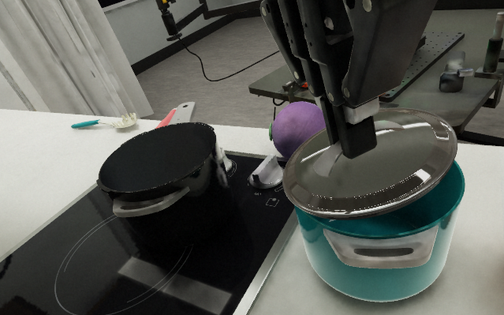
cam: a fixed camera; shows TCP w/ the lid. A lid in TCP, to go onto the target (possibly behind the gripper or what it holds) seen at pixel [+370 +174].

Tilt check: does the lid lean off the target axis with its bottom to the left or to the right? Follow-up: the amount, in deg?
right, 13.1°

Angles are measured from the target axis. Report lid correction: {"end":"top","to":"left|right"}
{"end":"top","to":"right"}
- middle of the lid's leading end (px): (361, 159)
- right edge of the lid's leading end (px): (453, 139)
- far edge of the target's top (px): (369, 131)
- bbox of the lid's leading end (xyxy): [286, 114, 454, 219]
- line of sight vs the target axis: 51.7°
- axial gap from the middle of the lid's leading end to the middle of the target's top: 12 mm
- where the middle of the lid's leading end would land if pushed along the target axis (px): (362, 174)
